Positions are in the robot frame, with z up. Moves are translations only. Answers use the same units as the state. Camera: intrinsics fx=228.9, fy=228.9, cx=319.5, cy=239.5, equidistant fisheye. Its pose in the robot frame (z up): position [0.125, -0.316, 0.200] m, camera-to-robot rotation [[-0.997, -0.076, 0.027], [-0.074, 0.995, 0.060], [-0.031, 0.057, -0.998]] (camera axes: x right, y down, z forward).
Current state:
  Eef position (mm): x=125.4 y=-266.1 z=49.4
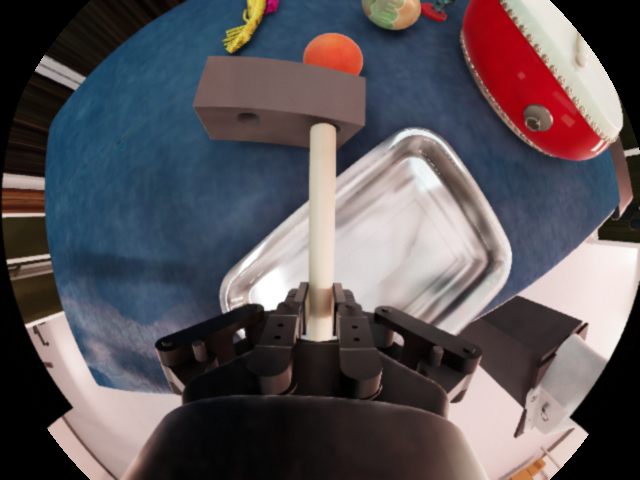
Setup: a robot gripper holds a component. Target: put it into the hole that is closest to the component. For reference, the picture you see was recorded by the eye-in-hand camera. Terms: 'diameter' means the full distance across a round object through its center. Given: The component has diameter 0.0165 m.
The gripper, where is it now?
x=125.4 y=-266.1 z=49.4
